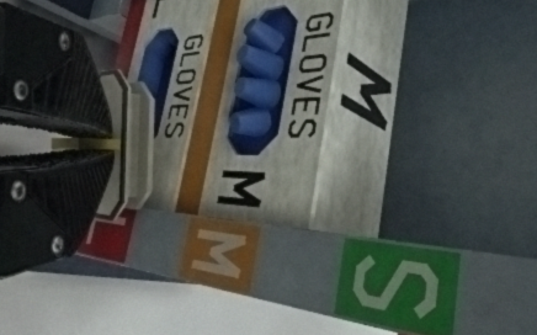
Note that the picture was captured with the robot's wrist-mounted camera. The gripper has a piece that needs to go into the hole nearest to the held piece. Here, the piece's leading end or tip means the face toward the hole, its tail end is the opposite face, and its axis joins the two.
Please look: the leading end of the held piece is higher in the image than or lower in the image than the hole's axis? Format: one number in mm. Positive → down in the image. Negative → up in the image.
24.6
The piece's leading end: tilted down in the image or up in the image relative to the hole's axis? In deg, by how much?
Up, 13 degrees
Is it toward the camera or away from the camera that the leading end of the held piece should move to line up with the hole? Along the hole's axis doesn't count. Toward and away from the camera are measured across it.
Away
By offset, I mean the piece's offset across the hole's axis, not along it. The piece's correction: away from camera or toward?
Away from the camera.
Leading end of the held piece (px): (135,145)
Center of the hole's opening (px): (149,88)
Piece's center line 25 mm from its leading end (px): (75,143)
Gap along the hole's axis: 11.1 mm
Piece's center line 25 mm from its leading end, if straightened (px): (78,128)
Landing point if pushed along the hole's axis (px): (157,152)
